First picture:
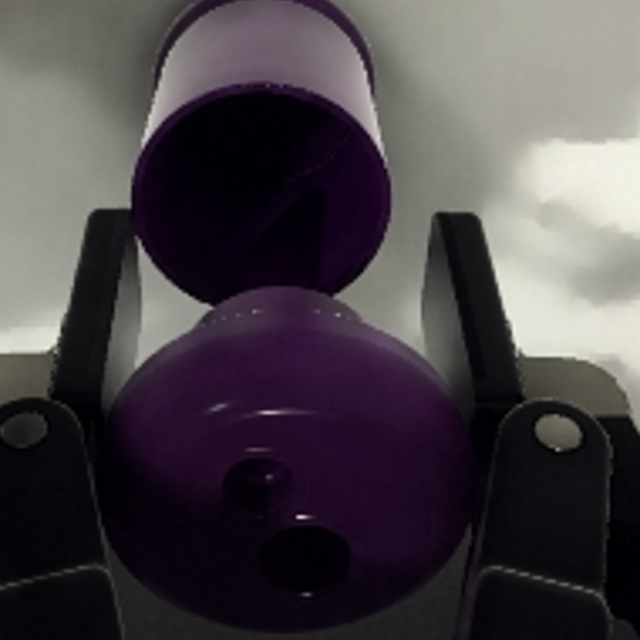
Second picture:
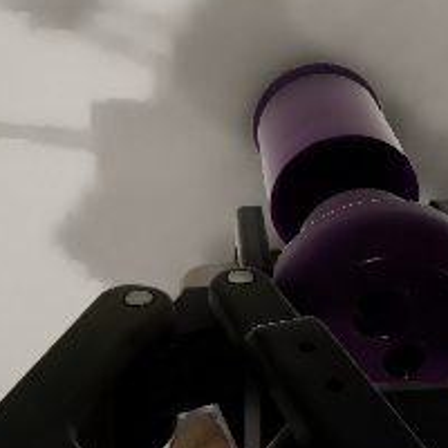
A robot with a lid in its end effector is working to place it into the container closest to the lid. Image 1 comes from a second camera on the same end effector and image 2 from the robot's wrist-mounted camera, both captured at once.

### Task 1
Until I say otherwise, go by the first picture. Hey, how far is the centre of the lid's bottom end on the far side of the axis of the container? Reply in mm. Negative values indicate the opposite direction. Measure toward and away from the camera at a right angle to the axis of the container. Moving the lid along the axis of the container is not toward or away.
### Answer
9.5

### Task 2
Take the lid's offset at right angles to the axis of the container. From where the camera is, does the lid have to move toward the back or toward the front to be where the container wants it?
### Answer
front
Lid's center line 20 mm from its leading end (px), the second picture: [378, 299]
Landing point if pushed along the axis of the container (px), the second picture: [335, 173]
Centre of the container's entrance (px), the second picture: [344, 202]
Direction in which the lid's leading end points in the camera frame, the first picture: [0.00, -0.53, 0.85]
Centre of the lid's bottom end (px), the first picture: [280, 374]

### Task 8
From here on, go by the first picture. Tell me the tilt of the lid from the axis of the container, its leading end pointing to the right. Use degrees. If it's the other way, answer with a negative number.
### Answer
-1

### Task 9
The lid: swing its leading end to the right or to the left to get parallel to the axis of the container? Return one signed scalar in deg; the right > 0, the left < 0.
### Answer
1
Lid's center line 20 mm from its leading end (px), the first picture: [284, 471]
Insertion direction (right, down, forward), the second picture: [-0.07, -0.41, 0.91]
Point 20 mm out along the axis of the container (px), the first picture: [259, 269]
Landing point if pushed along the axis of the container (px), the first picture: [279, 257]

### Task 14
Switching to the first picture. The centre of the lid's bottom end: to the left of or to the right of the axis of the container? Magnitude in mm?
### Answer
3.2 mm right
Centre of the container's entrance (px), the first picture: [260, 207]
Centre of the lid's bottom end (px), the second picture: [360, 242]
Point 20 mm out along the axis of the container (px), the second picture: [359, 244]
